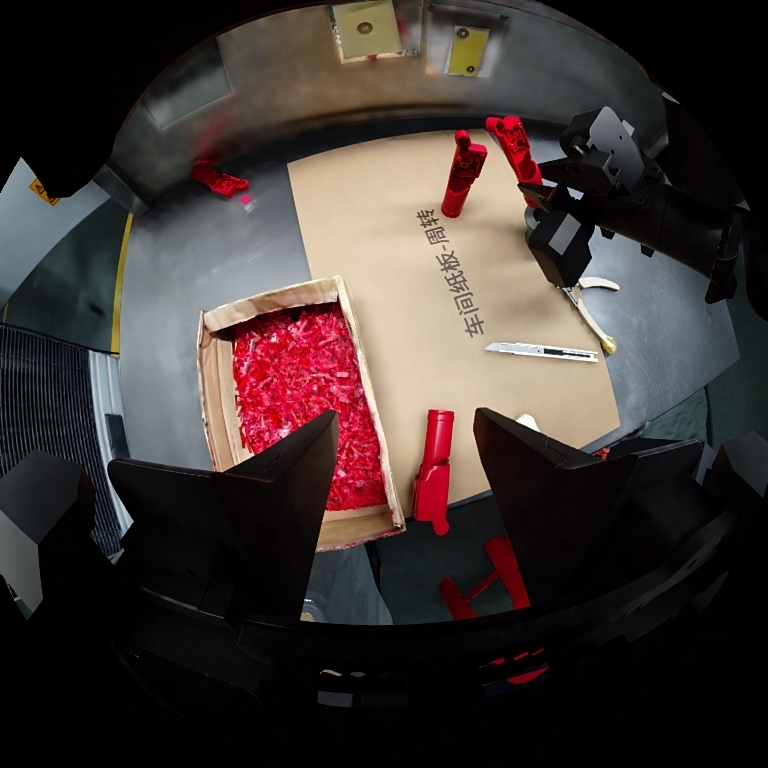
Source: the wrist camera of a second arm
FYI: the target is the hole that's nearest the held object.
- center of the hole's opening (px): (545, 214)
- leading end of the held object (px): (536, 199)
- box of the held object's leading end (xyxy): [525, 191, 547, 208]
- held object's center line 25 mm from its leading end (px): (531, 185)
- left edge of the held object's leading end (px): (525, 201)
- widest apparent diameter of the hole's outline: 25 px
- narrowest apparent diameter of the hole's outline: 20 px
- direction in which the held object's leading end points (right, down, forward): [0.58, 0.12, 0.80]
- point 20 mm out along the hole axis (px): (543, 204)
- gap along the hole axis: 14 mm
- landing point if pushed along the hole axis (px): (537, 207)

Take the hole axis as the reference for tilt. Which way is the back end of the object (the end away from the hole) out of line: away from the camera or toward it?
Away from the camera

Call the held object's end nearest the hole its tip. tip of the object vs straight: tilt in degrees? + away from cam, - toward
-2°

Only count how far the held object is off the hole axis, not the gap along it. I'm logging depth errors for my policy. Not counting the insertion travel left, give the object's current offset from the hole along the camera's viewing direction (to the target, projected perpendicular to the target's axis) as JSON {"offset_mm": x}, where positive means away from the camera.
{"offset_mm": 12}

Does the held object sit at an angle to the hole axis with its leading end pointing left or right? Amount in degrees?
3 degrees right

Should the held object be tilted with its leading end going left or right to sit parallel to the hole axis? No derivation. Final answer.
left
